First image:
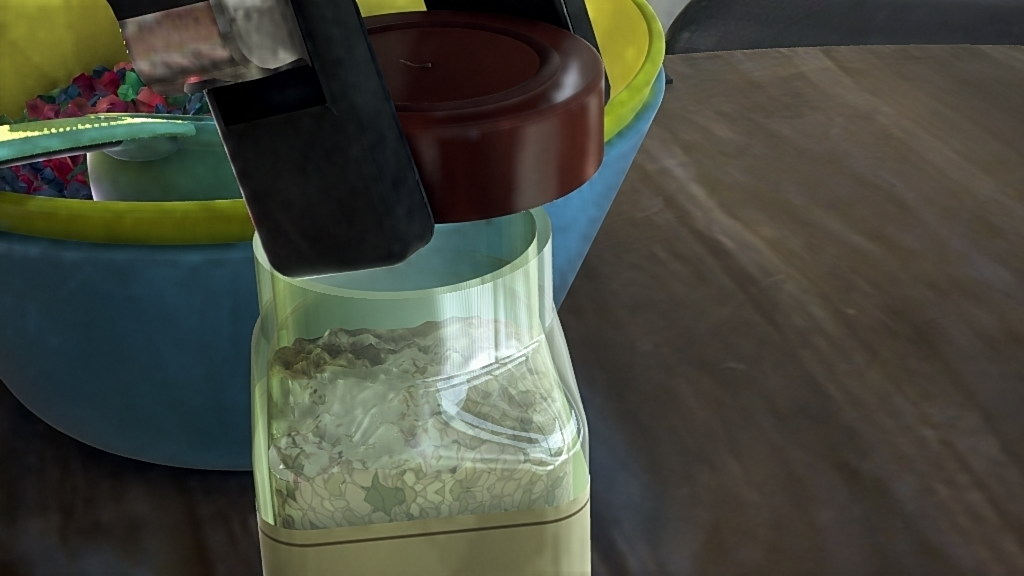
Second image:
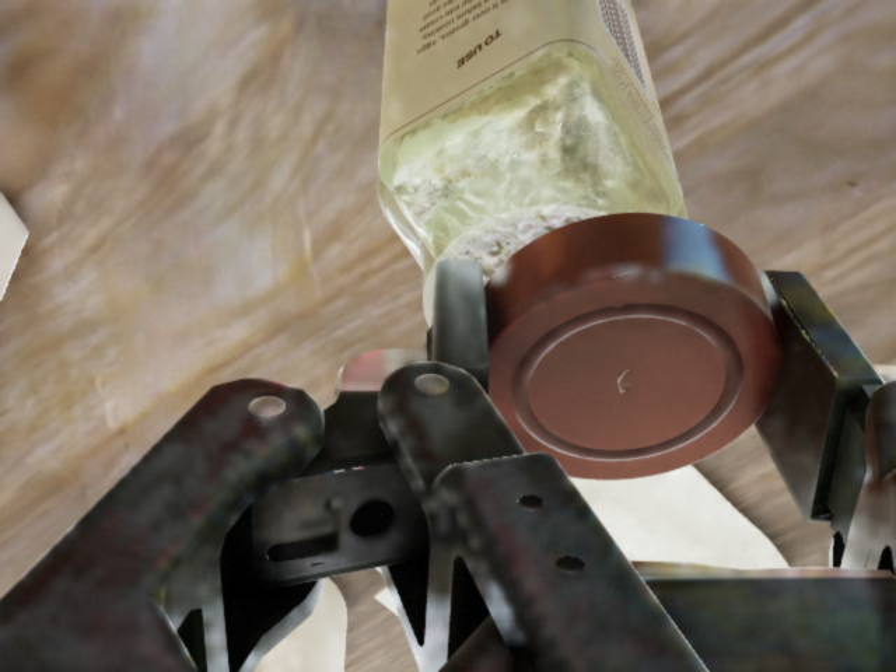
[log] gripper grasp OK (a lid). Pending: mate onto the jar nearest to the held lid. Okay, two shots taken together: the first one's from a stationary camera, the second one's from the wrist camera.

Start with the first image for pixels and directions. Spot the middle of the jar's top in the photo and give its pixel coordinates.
(402, 231)
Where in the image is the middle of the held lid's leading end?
(433, 153)
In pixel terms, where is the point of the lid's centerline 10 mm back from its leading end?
(429, 81)
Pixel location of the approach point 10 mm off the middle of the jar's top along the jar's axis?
(398, 159)
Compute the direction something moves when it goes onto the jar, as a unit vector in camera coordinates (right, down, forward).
[0.03, 0.89, 0.45]
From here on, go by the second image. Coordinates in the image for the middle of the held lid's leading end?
(616, 327)
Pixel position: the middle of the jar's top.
(545, 301)
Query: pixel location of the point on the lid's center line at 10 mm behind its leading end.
(623, 375)
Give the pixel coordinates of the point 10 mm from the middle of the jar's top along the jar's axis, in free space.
(549, 346)
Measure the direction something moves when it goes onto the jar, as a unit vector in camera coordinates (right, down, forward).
[-0.01, -0.71, 0.71]
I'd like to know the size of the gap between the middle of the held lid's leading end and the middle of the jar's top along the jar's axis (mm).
6.7
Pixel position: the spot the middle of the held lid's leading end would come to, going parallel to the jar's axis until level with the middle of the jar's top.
(610, 297)
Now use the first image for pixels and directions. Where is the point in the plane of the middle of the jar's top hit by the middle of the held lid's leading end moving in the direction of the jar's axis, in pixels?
(435, 200)
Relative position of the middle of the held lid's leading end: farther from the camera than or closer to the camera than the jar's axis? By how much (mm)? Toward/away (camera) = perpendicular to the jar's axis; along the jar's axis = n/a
9.3 mm farther
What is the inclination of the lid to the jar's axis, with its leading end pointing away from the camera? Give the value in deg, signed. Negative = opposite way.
0
